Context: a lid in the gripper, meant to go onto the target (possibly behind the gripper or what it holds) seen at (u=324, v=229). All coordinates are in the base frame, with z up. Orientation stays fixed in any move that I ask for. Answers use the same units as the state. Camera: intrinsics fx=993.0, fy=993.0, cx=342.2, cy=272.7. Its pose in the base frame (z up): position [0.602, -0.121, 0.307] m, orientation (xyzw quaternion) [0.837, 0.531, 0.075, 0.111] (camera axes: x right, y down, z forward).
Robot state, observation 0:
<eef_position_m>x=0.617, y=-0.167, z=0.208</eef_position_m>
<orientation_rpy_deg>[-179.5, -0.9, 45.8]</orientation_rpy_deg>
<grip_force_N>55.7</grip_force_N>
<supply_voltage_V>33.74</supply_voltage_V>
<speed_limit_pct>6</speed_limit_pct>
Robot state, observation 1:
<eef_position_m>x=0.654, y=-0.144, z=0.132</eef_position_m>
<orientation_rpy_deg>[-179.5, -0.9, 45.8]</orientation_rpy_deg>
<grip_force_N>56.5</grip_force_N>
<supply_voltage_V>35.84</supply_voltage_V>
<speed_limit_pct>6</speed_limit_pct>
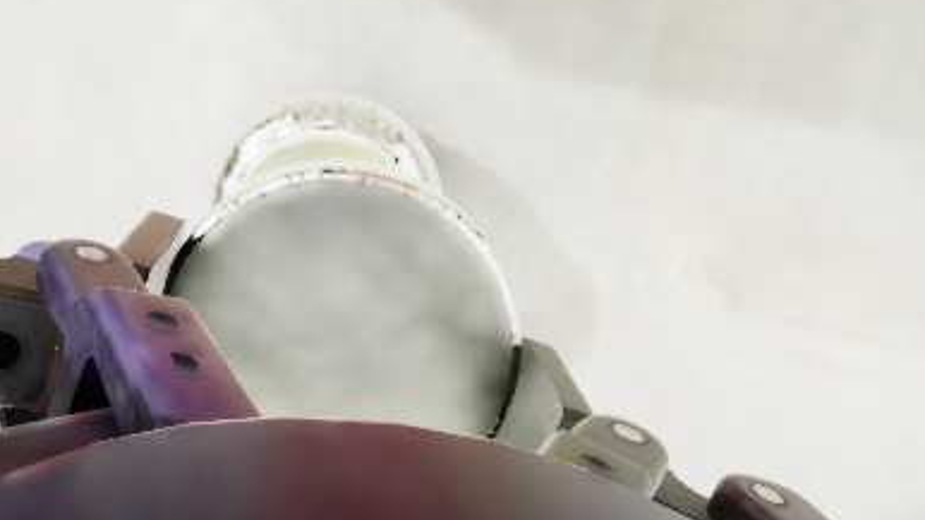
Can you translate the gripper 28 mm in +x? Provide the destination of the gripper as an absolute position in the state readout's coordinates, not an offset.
x=0.682, y=-0.144, z=0.132
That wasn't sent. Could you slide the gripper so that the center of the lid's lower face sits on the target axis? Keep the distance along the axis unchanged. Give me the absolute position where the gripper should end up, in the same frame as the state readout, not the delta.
x=0.664, y=-0.153, z=0.132
